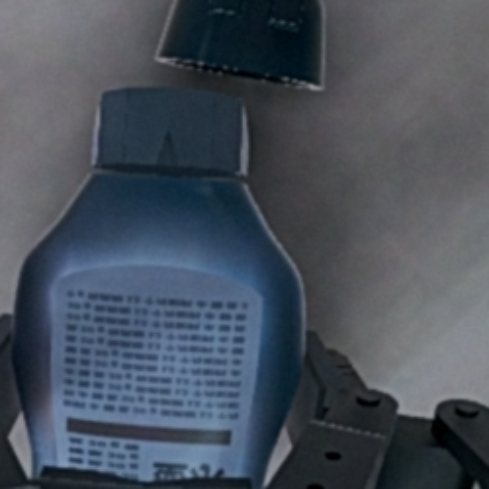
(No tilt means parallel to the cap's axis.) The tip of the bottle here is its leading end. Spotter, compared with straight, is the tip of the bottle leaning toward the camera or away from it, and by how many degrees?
Away from the camera, 12°
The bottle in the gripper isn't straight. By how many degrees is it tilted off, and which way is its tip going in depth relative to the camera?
12°, tip away from the camera
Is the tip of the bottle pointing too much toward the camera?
No
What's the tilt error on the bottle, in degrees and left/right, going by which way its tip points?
7° left
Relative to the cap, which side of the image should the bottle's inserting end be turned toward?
Right
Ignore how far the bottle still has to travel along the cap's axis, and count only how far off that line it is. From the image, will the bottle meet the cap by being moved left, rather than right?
No
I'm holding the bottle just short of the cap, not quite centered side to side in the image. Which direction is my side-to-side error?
Leftward.
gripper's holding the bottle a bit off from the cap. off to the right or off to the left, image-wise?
to the left
